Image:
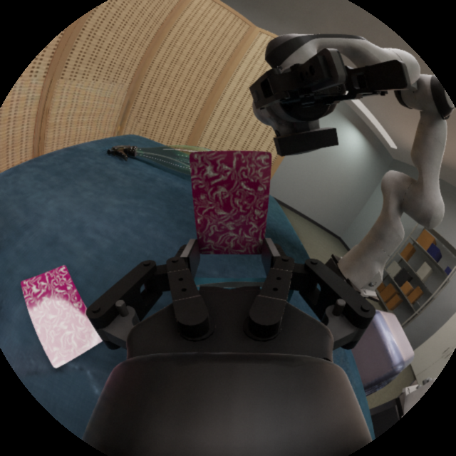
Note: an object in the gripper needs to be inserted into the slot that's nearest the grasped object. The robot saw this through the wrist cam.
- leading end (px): (230, 254)
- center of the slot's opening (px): (239, 284)
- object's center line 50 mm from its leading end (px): (230, 201)
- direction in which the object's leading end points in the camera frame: [0.01, 0.86, 0.50]
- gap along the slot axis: 6.3 mm
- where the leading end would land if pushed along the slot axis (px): (230, 259)
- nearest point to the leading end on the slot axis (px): (239, 279)
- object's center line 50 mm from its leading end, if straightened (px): (231, 201)
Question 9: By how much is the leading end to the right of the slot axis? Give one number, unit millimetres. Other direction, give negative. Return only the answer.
-7.4
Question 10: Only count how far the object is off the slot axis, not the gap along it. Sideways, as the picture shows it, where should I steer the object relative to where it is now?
Further right
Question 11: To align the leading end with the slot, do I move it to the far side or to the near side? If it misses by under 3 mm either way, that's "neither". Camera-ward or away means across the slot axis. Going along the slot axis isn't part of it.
near side
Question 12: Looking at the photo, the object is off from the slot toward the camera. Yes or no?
No
